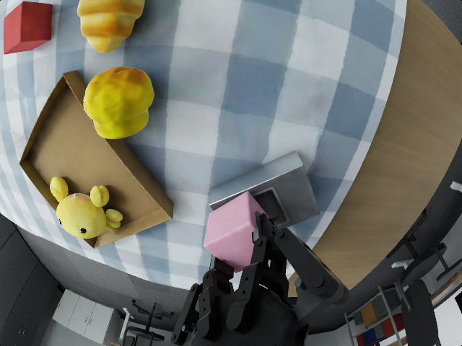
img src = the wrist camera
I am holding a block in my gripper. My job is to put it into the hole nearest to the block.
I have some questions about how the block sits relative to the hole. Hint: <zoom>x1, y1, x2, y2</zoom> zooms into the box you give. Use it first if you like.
<zoom>150, 110, 310, 270</zoom>
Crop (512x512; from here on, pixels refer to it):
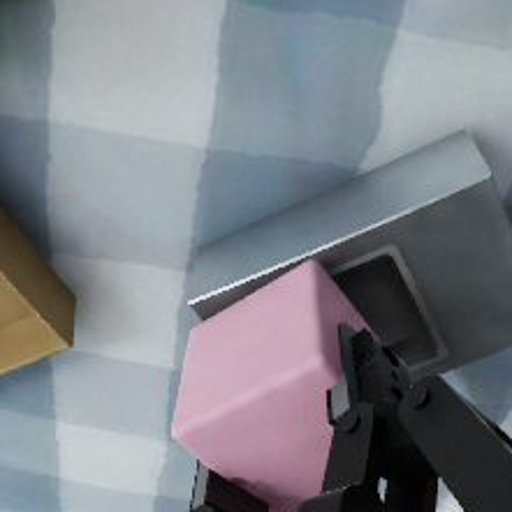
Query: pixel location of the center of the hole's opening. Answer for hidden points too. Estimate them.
(347, 334)
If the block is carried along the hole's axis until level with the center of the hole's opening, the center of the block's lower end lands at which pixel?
(292, 335)
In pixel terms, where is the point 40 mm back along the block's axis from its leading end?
(295, 429)
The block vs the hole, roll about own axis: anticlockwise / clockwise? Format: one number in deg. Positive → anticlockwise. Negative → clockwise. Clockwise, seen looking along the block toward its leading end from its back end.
8
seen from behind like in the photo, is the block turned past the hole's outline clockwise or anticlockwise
anticlockwise
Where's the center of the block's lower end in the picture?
(292, 343)
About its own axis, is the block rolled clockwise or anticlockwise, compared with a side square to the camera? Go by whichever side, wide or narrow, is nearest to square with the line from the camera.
anticlockwise
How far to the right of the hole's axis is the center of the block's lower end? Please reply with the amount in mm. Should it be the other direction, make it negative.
-18.1
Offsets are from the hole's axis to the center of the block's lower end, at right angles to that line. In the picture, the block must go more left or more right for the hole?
More right
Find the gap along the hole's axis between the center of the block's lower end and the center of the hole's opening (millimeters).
3.7 mm
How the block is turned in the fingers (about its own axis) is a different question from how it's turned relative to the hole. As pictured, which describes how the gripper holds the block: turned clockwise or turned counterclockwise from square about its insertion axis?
It's held turned clockwise from square.
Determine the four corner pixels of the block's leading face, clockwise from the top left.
(188, 328), (313, 254), (393, 355), (275, 415)
